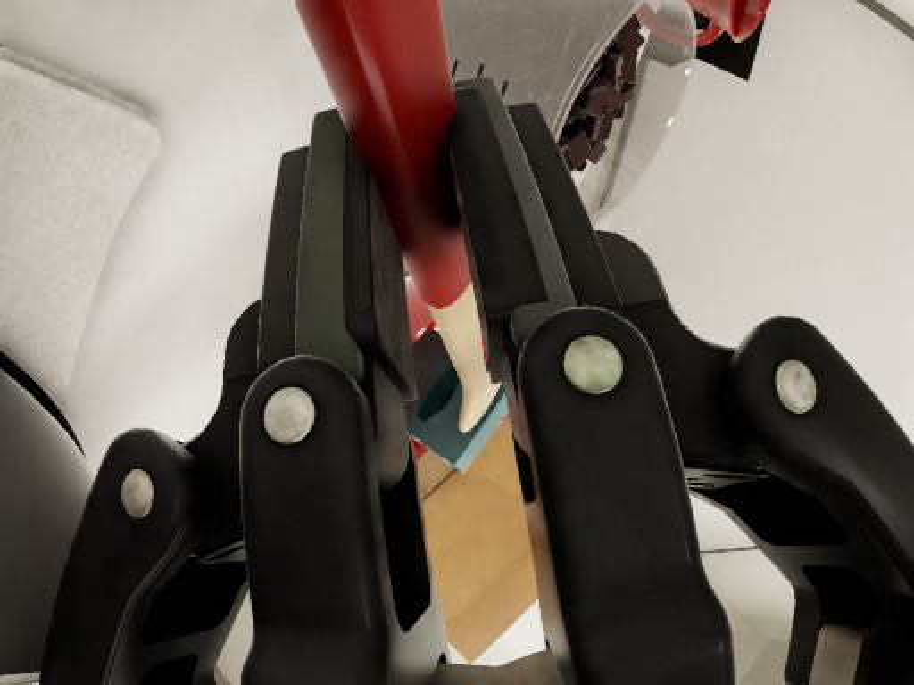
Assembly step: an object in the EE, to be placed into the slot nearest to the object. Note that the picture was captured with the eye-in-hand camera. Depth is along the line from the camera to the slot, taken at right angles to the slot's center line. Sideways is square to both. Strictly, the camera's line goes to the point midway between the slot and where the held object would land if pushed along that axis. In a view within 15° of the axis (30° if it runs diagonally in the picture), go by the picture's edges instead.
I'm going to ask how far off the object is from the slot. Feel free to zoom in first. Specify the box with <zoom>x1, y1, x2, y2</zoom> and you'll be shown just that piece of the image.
<zoom>380, 310, 610, 540</zoom>
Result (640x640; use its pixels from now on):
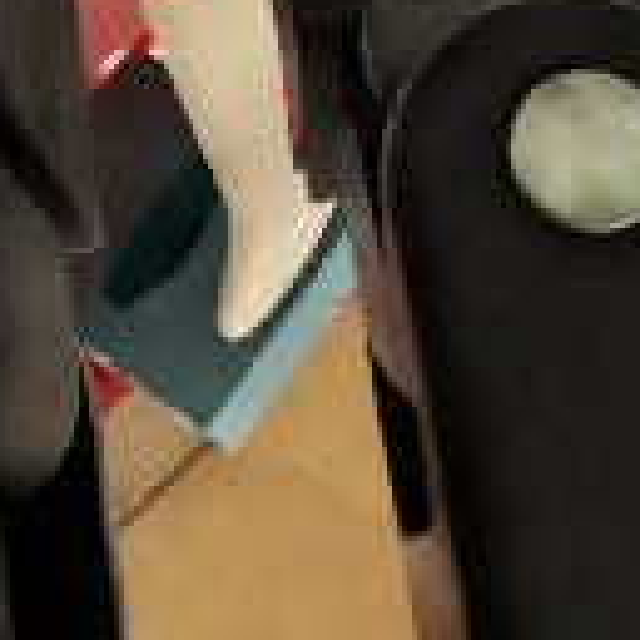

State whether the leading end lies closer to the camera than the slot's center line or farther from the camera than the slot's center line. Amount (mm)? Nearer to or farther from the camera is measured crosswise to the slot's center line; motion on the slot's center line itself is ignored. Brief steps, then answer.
Leading end at (283, 277), slot at (167, 231)
Gap along the axis ≈ 17.6 mm
Pushed straight in, it lands at (289, 300)
Its miss has a component of 111.1 px closer to the camera
Scale that way ≈ 5.24 px/mm
Offset = 111.1 / 5.24 = 21.2 mm
Answer: Closer, 21.2 mm
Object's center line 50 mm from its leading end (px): (260, 191)
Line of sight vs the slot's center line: 18 degrees
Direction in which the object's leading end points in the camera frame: [0.11, 0.37, 0.92]
